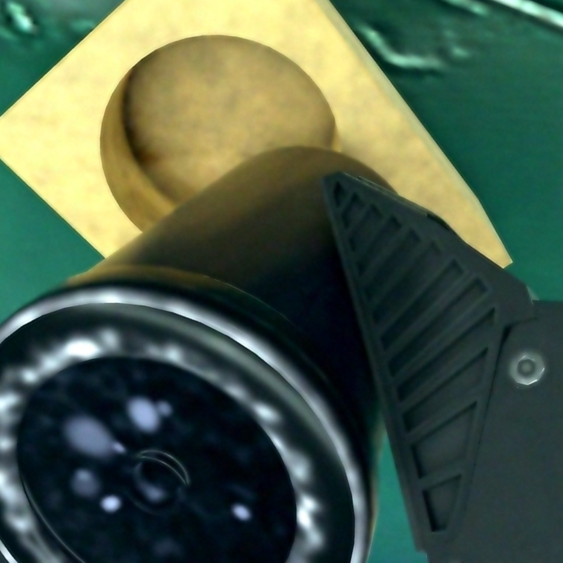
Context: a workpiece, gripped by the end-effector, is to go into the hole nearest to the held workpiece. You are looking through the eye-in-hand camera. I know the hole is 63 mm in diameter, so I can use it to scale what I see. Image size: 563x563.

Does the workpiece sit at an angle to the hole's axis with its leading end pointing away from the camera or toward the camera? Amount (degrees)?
Away, 7°

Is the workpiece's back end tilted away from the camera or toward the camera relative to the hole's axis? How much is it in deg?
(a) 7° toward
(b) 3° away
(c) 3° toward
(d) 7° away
a

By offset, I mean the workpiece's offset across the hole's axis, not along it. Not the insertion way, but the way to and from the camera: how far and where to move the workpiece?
22.0 mm closer to the camera

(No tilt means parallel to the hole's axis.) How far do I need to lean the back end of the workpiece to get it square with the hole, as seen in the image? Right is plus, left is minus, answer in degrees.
15°

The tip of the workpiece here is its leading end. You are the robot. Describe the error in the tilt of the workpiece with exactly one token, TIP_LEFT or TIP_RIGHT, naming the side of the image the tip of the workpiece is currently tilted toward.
TIP_RIGHT

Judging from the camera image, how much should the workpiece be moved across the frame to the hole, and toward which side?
24.8 mm toward the left

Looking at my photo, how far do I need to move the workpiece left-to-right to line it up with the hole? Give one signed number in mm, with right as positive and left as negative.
-24.8 mm
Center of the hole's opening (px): [220, 157]
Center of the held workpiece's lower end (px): [306, 258]
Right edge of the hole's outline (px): [339, 168]
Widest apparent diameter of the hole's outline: 243 px
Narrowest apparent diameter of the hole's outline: 225 px
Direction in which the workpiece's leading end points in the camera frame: [0.25, -0.34, 0.91]
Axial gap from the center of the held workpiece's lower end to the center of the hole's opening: 10.7 mm
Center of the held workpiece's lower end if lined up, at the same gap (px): [216, 173]
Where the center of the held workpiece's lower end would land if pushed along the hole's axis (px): [305, 239]
